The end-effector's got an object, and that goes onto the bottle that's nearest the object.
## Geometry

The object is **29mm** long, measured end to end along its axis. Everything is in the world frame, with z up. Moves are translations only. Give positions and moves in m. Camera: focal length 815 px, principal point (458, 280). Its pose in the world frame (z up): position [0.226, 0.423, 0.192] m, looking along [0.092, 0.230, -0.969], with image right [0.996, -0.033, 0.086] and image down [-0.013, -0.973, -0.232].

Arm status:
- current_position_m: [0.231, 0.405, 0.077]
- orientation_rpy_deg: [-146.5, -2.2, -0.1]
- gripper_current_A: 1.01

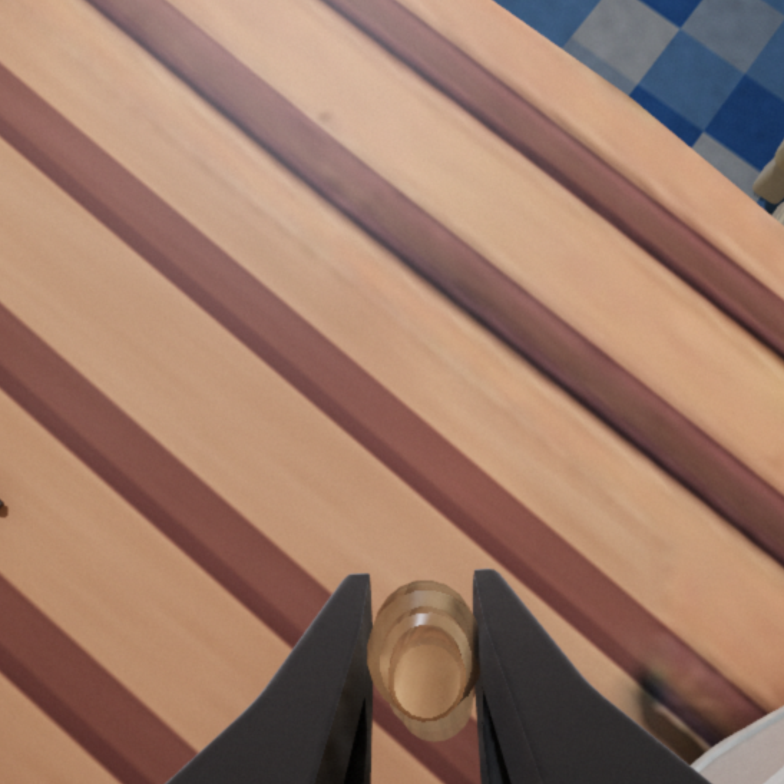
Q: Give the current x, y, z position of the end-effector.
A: [0.231, 0.405, 0.077]

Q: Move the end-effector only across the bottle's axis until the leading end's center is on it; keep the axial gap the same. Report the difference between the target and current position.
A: [0.002, -0.009, 0.000]
